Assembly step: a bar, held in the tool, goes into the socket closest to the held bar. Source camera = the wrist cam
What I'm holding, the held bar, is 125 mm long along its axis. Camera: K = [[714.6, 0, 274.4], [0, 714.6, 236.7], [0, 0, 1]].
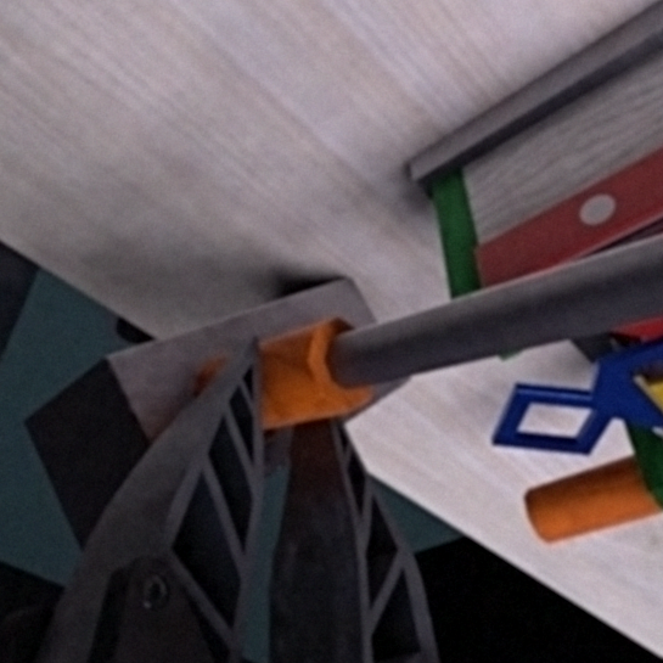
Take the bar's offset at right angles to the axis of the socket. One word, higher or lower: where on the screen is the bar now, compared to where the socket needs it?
higher
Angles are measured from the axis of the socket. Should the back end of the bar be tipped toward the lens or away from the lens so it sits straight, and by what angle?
Away from the lens, 12°
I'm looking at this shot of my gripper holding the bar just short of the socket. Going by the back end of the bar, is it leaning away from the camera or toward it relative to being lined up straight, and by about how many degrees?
Toward the camera, 12°
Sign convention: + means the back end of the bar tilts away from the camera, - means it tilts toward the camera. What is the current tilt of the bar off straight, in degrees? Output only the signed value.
-12
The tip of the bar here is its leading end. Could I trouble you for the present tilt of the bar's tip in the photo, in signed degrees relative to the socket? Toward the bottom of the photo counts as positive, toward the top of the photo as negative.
-10°
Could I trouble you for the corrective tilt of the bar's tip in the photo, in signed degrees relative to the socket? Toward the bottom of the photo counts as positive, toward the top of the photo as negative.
+10°
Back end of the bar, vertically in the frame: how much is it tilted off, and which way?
10°, down
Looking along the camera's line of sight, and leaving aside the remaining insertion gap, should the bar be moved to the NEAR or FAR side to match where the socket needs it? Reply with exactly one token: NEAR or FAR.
FAR
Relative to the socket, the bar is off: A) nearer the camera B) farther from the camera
A
